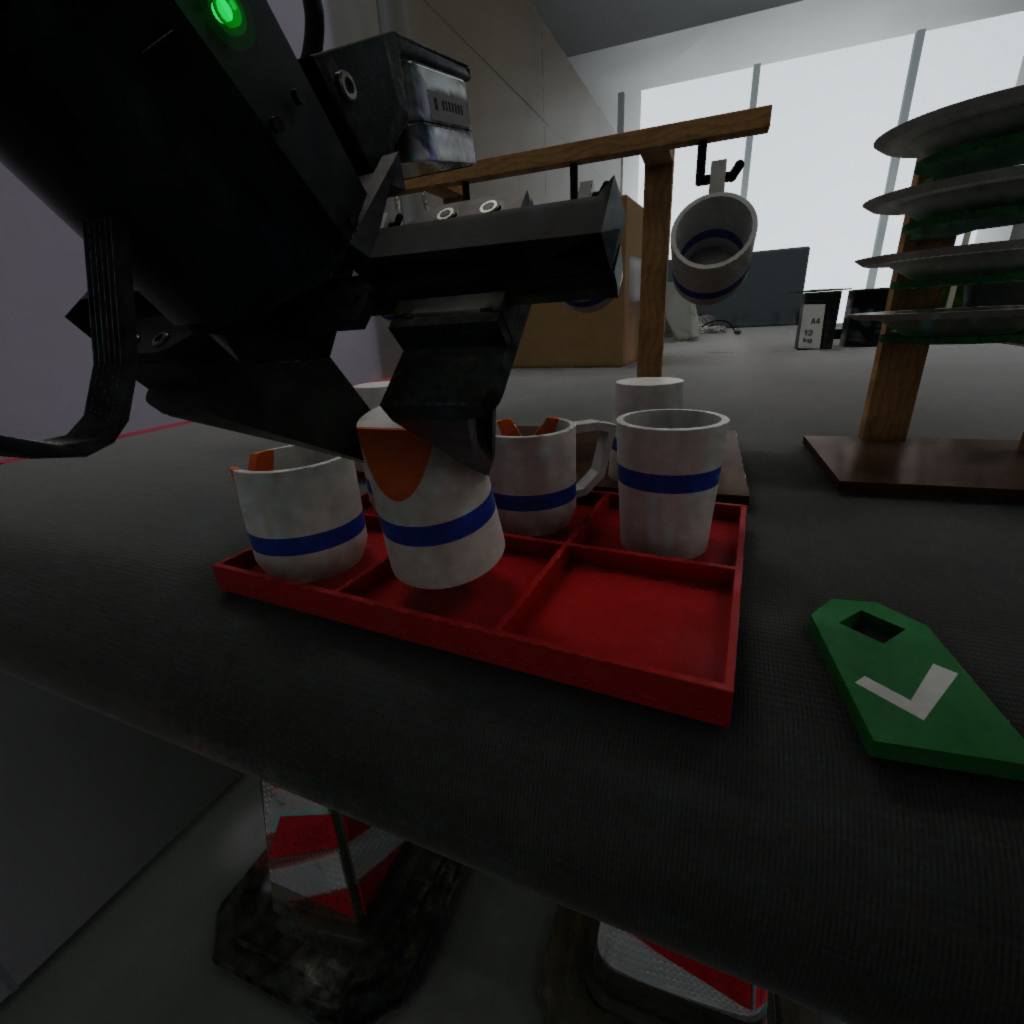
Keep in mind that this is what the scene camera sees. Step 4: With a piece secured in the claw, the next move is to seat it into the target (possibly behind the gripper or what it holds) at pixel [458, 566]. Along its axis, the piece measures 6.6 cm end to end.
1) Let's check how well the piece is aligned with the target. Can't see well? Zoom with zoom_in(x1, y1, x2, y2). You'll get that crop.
zoom_in(270, 390, 640, 760)
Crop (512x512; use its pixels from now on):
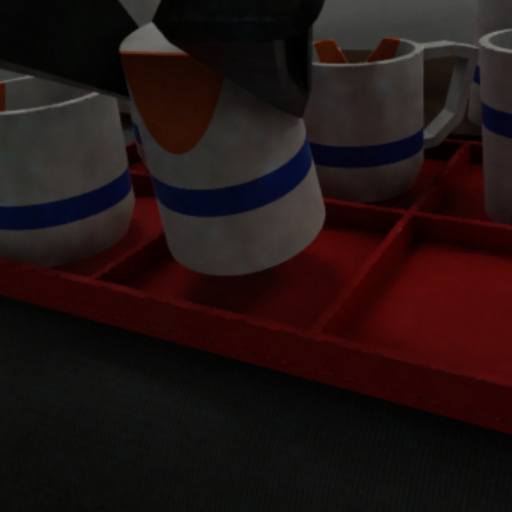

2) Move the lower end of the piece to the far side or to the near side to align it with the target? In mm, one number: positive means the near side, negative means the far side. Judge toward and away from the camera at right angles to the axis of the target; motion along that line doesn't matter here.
-1

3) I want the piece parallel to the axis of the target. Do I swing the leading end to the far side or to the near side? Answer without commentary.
Near side

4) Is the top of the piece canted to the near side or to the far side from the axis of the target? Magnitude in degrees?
Near side, 9.8°

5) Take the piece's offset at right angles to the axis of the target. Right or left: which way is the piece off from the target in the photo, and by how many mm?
Left, 4 mm

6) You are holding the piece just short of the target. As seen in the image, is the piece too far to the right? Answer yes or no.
No

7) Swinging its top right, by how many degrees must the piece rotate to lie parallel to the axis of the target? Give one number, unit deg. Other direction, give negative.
+6.0

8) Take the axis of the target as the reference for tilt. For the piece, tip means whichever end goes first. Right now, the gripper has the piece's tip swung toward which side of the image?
Right

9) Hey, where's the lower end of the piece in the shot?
(247, 222)

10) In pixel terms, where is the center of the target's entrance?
(260, 243)

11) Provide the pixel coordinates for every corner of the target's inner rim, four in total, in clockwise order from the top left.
(93, 279), (229, 187), (405, 213), (308, 330)

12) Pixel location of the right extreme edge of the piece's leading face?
(324, 206)

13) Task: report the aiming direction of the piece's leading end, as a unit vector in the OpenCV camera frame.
[0.13, 0.84, 0.53]

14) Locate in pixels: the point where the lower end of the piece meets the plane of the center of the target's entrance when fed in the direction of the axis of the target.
(249, 247)

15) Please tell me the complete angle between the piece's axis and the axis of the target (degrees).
11.5°
